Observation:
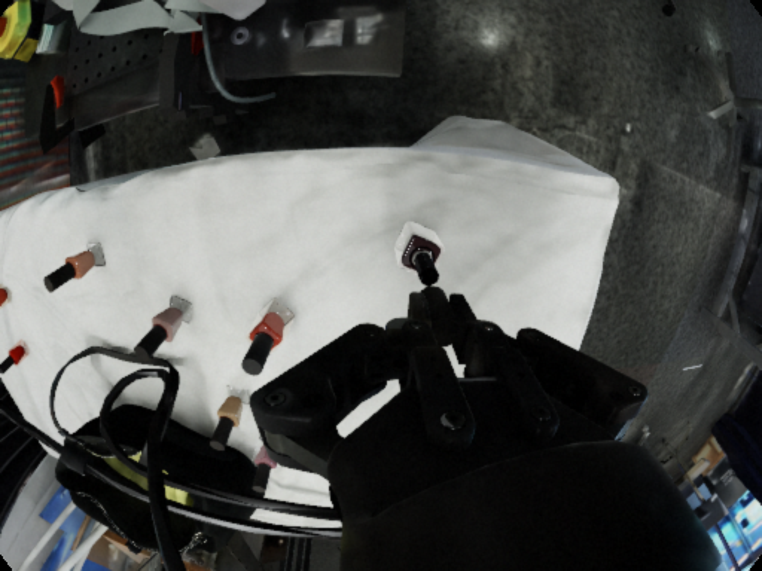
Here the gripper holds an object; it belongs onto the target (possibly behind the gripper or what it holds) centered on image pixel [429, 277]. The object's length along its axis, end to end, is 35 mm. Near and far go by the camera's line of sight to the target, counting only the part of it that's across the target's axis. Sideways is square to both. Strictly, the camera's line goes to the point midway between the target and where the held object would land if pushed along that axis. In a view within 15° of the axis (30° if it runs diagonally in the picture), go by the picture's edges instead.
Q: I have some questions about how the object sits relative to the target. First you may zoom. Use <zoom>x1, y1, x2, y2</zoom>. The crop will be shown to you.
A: <zoom>330, 210, 480, 360</zoom>
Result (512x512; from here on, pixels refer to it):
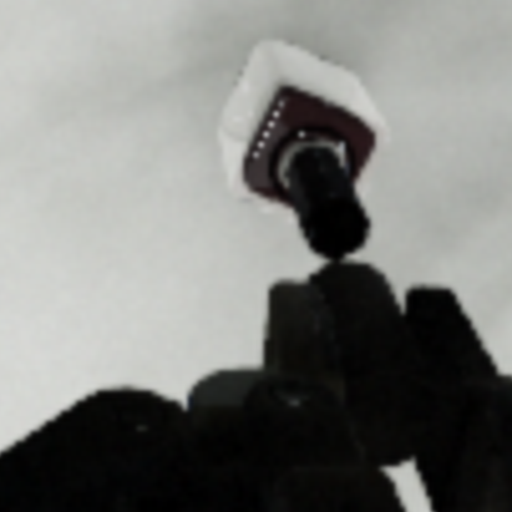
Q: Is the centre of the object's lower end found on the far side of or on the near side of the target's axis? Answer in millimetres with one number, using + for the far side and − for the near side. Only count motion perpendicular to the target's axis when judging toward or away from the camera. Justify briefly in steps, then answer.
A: Leading end at x=344, y=305, target at x=336, y=229
Gap along the axis ≈ 20.9 mm
Pushed straight on, it lands at x=325, y=250
Its miss has a component of 16.4 px to the far side
Scale that way ≈ 4.92 px/mm
Offset = 16.4 / 4.92 = 3.3 mm
So: 3.3
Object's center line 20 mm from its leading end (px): x=364, y=368
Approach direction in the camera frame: [-0.02, -0.43, 0.90]
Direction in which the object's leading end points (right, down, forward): [-0.02, -0.44, 0.90]
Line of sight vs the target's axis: 26°
